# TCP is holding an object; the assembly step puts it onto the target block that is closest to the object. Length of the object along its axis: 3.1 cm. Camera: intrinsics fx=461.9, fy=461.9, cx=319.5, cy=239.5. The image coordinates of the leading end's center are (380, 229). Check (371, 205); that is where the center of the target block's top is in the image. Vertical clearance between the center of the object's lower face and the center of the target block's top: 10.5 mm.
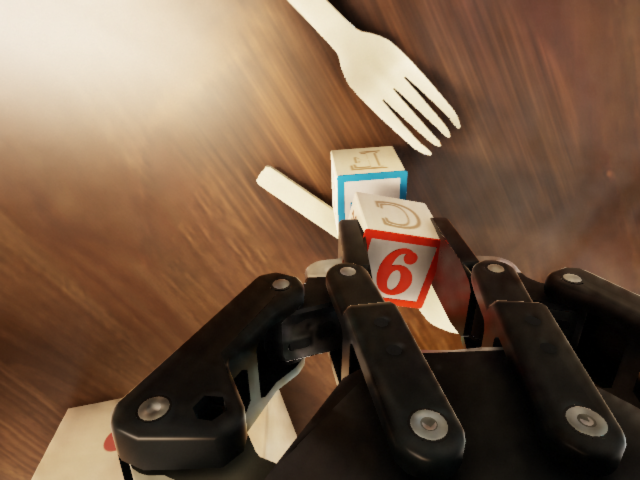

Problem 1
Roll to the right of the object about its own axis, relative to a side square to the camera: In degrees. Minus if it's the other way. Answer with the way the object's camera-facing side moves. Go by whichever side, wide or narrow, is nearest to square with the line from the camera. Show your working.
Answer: Across its leading end, its midline runs from (346, 223) to (414, 234)
Square to the camera, that would run from (347, 239) to (415, 219)
So it's rolled about 29° to the right
So: 29
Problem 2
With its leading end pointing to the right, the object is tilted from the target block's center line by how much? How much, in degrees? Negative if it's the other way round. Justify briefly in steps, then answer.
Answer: Leading end at (380, 229)
30 mm back along its center line: (393, 271)
If it were straight, that would be at (394, 270)
The difference has a component of 1.2 px to the left
At about 2.9 px/mm, that's 1.2 / 2.9 = 0.4 mm
Its tail end leans asin(0.4 / 30) = 1° that way, so its leading end points to the right
So: 1
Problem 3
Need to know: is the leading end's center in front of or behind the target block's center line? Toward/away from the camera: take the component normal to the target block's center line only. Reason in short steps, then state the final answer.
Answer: Leading end at (380, 229), target block at (371, 205)
Gap along the axis ≈ 10.5 mm
Pushed straight on, it lands at (377, 217)
Its miss has a component of 13.4 px away from the viewer
Scale that way ≈ 2.1 px/mm
Offset = 13.4 / 2.1 = 6.4 mm
So: behind
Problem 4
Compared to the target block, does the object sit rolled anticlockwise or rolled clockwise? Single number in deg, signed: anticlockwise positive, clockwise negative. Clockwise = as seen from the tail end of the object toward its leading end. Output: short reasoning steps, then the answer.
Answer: Across its leading end, its midline runs from (346, 223) to (414, 234)
Matched to the target block, that would run from (345, 231) to (416, 226)
So it's rolled about 15° clockwise
So: -15
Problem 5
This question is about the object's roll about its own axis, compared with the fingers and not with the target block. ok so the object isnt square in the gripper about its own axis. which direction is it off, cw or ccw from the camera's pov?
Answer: cw
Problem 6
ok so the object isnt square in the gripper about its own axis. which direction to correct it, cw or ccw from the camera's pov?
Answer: ccw
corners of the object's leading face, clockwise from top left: (354, 190), (425, 202), (404, 264), (338, 254)
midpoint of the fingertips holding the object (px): (391, 242)
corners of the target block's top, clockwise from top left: (335, 176), (407, 170), (405, 232), (338, 237)
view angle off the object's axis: 30°
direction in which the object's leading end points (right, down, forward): [-0.03, -0.50, 0.86]
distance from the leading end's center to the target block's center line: 6.4 mm
